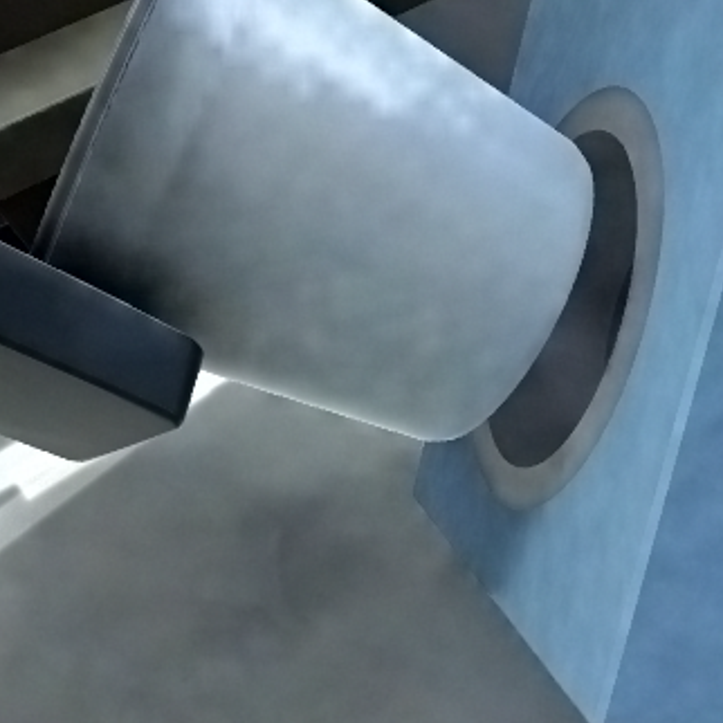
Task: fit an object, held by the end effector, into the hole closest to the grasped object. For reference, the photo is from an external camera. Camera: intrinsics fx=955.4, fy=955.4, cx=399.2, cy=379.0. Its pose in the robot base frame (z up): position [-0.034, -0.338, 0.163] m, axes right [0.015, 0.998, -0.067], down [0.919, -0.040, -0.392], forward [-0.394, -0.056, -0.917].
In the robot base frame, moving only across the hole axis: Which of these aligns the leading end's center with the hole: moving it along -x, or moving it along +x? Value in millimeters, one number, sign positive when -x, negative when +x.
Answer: 2.4
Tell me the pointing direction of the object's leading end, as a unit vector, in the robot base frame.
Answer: [0.25, 0.84, -0.49]
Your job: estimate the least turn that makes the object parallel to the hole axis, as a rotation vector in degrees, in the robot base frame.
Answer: [9, 2, 8]
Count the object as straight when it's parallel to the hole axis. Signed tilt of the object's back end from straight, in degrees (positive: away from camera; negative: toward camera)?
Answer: -3°
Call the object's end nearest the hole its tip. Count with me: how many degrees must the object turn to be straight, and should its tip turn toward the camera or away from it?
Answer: 3 degrees, toward the camera.
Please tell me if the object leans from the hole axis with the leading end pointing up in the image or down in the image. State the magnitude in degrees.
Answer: down, 12°
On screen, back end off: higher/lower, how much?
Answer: Higher, 12°
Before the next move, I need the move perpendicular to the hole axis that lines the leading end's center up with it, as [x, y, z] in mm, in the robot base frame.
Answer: [-2.4, -0.6, -2.2]
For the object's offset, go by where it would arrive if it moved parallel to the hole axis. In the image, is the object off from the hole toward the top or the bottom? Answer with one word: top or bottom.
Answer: bottom
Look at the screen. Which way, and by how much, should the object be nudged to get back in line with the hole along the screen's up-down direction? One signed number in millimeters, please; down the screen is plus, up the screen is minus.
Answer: -0.8 mm
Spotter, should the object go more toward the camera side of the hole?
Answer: No
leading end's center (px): (498, 295)
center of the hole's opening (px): (549, 299)
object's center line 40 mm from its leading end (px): (156, 128)
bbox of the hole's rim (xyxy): [485, 130, 637, 467]
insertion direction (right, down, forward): [0.95, 0.20, 0.23]
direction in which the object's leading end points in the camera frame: [0.87, 0.38, 0.30]
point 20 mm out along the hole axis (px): (384, 260)
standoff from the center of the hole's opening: 7.1 mm
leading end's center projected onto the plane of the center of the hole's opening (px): (557, 309)
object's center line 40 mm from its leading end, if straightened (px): (131, 209)
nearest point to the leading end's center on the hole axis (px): (492, 286)
